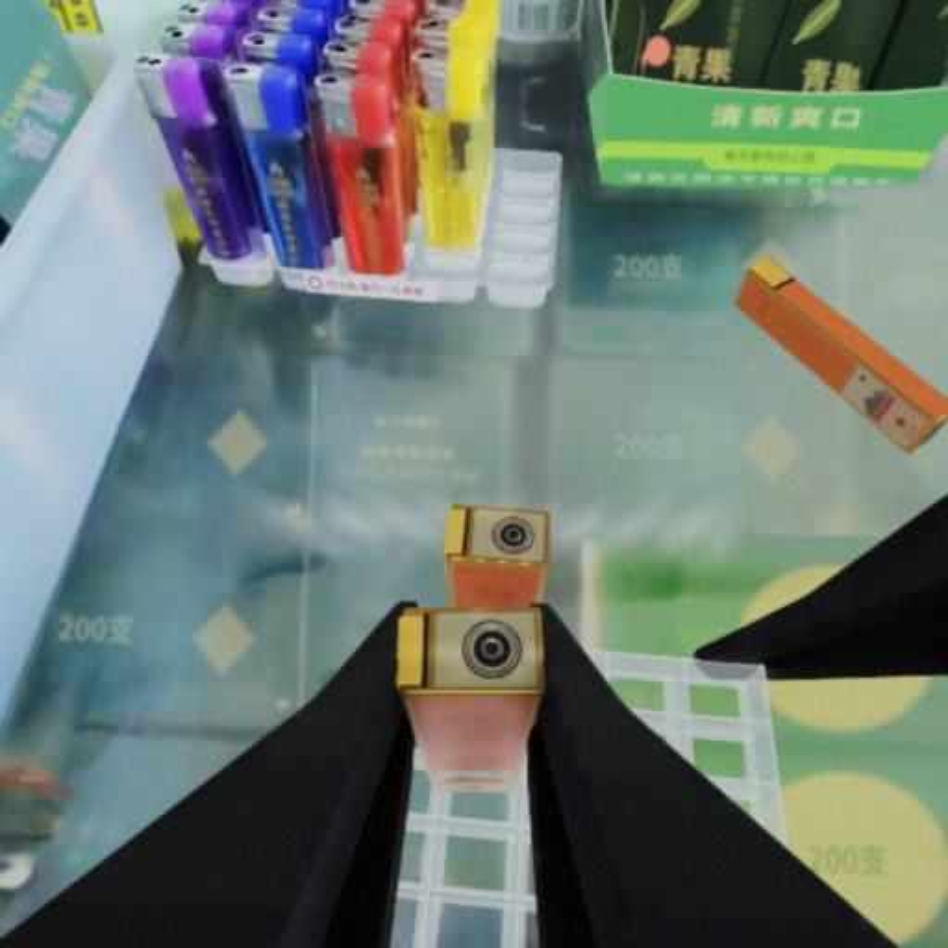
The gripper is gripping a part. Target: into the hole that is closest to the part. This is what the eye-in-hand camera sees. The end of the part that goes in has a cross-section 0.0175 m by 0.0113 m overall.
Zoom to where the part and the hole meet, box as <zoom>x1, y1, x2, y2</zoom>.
<zoom>380, 640, 590, 850</zoom>
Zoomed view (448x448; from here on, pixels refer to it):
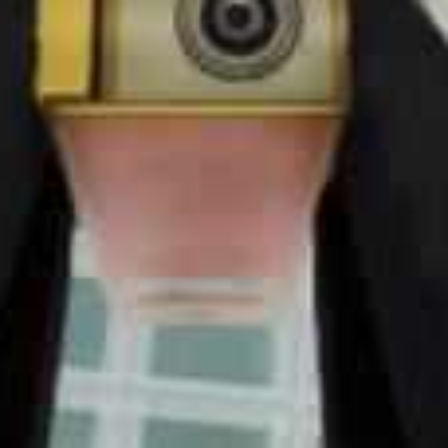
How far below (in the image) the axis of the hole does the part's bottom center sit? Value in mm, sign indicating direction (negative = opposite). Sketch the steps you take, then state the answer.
Bottom at [200, 265], hole at [215, 315]
Gap along the axis ≈ 12.0 mm
Pushed straight in, it lands at [199, 291]
Its miss has a component of 24.4 px toward the top of the picture
Scale that way ≈ 9.95 px/mm
Offset = 24.4 / 9.95 = 2.5 mm
Final answer: -2.5
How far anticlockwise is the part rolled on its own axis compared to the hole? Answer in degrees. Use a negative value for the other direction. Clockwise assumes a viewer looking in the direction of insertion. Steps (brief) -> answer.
Across its bottom, its midline runs from [114, 266] to [285, 265]
Matched to the hole, that would run from [115, 257] to [285, 274]
So it's rolled about 6° anticlockwise
Final answer: 6
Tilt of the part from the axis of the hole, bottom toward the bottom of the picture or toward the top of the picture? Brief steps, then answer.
Bottom at [200, 265]
50 mm back along its center line: [198, 147]
If it were straight, that would be at [204, 112]
The difference has a component of 35.0 px toward the bottom of the picture
At about 13.49 px/mm, that's 35.0 / 13.49 = 2.6 mm
Its upper end leans asin(2.6 / 50) = 3° that way, so its bottom points toward the top of the picture
Final answer: Up
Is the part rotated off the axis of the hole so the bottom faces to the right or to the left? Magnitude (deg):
0°
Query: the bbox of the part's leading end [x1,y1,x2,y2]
[113, 207, 287, 326]
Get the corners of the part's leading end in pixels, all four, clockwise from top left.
[115, 208], [284, 207], [287, 325], [113, 326]
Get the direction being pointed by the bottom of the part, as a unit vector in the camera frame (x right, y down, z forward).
[0.00, 0.51, 0.86]
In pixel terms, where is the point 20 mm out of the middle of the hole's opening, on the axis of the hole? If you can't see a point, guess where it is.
[218, 273]
